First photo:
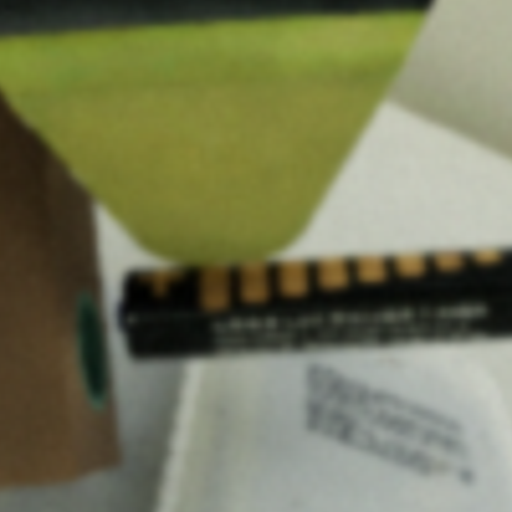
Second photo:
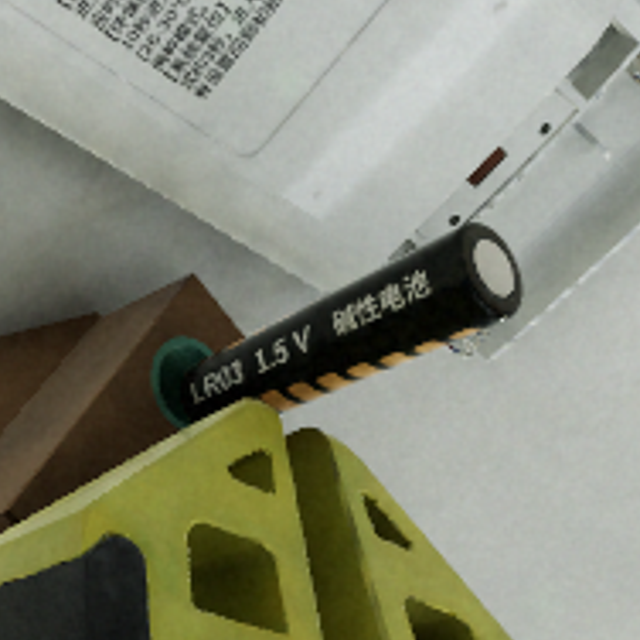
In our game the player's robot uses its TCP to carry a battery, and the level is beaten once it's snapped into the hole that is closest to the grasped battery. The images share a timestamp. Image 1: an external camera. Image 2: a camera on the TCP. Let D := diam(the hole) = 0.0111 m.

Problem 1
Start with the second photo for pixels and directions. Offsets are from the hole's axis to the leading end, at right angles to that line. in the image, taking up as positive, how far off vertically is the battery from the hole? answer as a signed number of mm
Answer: -2.8 mm

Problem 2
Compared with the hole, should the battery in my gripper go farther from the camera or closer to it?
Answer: It should go farther from the camera.

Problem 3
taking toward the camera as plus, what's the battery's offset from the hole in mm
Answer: +2.2 mm

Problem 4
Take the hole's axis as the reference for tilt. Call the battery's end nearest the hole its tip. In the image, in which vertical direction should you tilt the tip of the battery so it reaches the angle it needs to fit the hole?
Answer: Up
